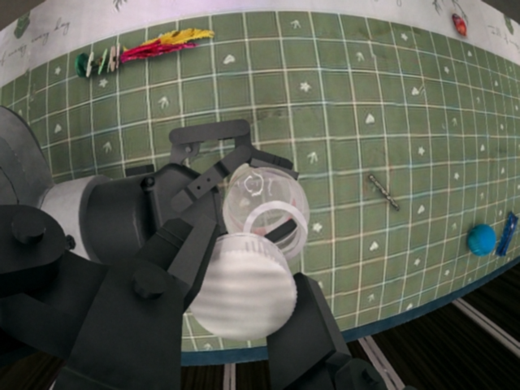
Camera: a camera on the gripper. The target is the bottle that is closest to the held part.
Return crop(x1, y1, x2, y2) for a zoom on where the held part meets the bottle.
crop(140, 140, 380, 380)
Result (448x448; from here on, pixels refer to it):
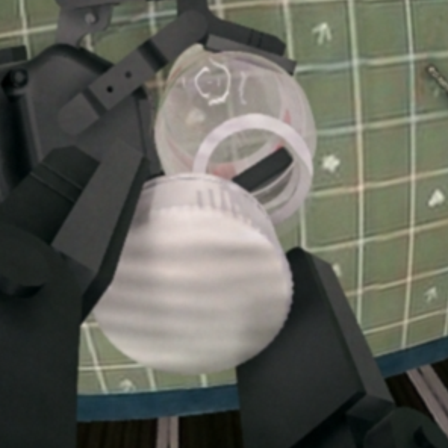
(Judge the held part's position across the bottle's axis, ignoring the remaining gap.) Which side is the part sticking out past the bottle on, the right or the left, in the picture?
left
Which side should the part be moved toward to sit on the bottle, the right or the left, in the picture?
right
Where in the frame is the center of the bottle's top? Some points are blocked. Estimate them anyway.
x=253, y=175
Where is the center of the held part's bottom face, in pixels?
x=189, y=254
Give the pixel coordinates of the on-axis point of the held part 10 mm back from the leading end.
x=190, y=283
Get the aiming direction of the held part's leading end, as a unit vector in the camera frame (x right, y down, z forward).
[-0.08, -0.16, 0.98]
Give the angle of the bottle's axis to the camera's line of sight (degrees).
20.0 degrees
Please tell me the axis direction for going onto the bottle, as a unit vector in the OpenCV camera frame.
[-0.08, -0.16, 0.98]
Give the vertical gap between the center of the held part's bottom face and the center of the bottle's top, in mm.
44 mm
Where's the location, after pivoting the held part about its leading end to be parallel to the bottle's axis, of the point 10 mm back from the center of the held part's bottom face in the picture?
x=190, y=283
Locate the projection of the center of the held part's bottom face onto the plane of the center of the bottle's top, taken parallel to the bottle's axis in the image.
x=187, y=177
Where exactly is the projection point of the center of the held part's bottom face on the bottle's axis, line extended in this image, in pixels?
x=287, y=248
